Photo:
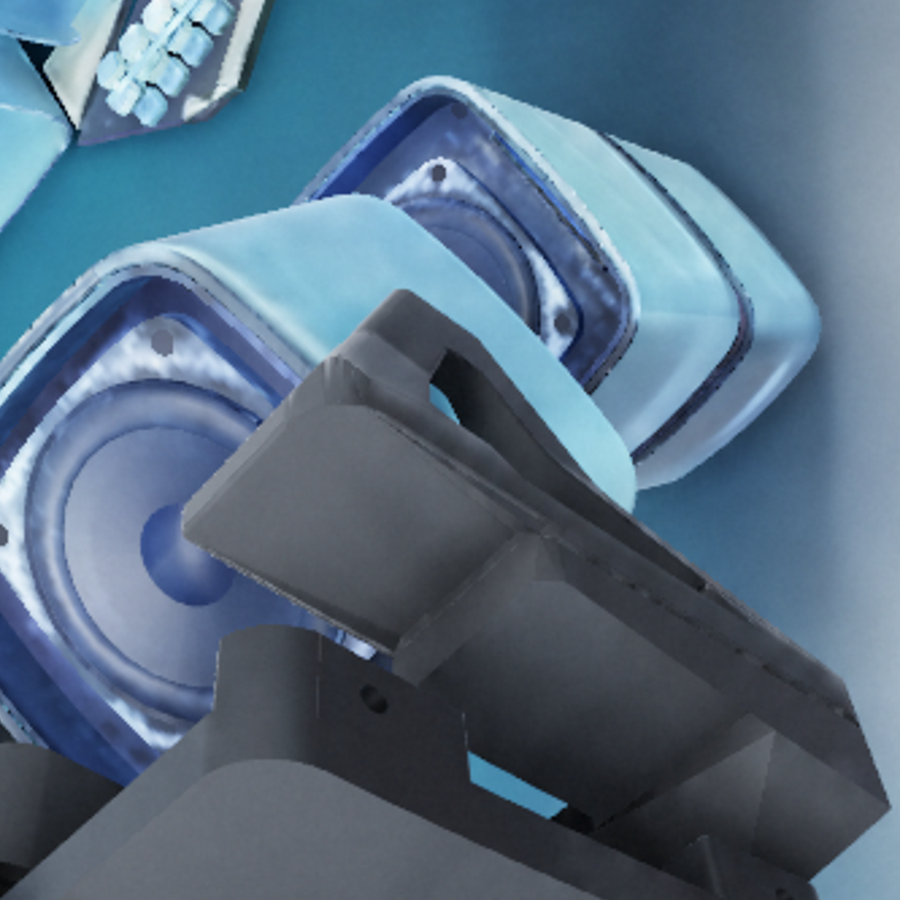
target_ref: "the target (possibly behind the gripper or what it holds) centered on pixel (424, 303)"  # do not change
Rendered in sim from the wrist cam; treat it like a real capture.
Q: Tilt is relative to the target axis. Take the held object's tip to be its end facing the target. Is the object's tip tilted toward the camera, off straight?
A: No.

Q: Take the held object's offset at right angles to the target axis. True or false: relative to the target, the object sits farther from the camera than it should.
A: False

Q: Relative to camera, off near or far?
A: Near

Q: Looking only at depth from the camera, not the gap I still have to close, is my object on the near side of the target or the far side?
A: It's on the near side.

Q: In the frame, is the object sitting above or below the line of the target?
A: Below

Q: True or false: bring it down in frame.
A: False

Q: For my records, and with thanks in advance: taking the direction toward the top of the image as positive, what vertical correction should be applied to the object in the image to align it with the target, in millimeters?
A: +29 mm

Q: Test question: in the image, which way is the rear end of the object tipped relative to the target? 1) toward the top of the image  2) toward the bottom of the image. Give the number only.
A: 2

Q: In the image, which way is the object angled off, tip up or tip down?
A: Tip up

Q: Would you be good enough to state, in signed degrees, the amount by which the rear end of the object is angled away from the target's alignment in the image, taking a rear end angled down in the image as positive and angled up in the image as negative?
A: +12°
